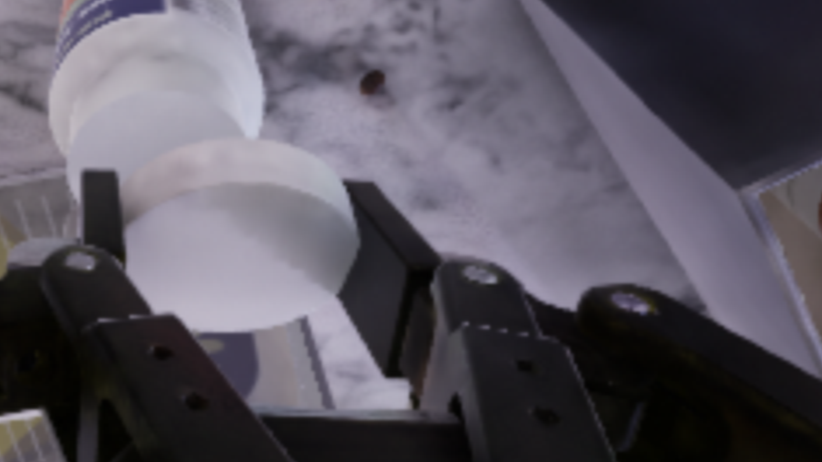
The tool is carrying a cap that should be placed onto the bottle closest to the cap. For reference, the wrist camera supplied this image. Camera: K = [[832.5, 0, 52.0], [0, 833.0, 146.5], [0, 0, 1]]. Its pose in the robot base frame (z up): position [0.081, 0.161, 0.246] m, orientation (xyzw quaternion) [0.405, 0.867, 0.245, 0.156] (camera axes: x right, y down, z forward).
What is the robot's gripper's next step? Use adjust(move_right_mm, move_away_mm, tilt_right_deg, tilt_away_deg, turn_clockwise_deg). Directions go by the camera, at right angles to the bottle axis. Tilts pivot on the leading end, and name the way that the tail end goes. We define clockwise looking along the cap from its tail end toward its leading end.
adjust(-12.6, 0.7, 1, -12, 0)
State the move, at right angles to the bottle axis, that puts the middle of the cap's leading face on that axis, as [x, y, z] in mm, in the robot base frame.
[10.0, -7.8, 0.0]
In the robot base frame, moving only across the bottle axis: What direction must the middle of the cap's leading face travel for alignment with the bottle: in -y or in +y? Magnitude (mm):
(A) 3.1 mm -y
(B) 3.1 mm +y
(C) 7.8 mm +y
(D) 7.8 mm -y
D
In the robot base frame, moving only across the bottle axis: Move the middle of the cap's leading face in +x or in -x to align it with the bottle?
+x
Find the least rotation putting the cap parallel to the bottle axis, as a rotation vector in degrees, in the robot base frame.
[8, -8, 0]
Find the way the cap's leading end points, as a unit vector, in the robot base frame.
[-0.14, -0.14, -0.98]
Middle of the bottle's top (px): (158, 171)
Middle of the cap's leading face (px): (226, 221)
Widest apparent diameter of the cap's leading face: 242 px
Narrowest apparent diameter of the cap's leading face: 153 px
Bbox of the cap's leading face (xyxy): [107, 136, 348, 290]
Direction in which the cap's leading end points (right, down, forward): [0.05, -0.71, 0.70]
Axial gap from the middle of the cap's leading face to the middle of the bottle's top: 20.5 mm
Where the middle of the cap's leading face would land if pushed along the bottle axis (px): (216, 162)
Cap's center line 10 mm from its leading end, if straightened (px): (231, 255)
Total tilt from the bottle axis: 12°
